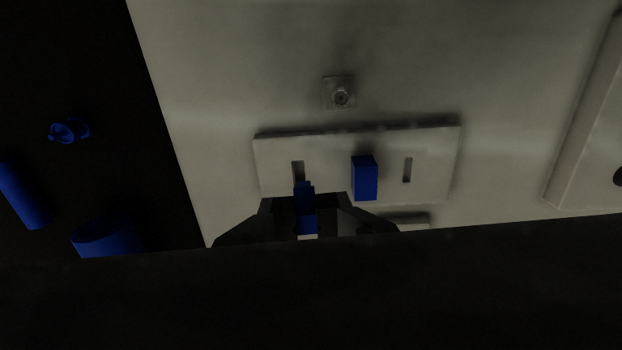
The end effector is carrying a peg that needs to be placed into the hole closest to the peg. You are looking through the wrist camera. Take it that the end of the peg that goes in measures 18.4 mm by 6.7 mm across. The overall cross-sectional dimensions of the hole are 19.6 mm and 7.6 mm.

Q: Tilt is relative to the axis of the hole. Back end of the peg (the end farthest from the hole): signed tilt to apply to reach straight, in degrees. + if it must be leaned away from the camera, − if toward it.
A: 4°
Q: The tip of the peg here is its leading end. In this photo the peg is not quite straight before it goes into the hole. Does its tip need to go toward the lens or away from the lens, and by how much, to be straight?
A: Toward the lens, 4°
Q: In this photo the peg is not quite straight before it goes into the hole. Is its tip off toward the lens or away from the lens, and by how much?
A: Away from the lens, 4°
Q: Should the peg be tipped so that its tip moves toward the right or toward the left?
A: Its tip should move toward the right.
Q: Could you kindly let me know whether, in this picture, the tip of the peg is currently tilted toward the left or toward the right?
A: The tip is tilted toward the left.
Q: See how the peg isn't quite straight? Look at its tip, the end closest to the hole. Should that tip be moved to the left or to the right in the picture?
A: Right
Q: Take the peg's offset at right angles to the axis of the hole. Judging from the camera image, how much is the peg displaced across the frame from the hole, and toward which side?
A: 5 mm toward the right
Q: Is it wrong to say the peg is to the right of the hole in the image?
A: No
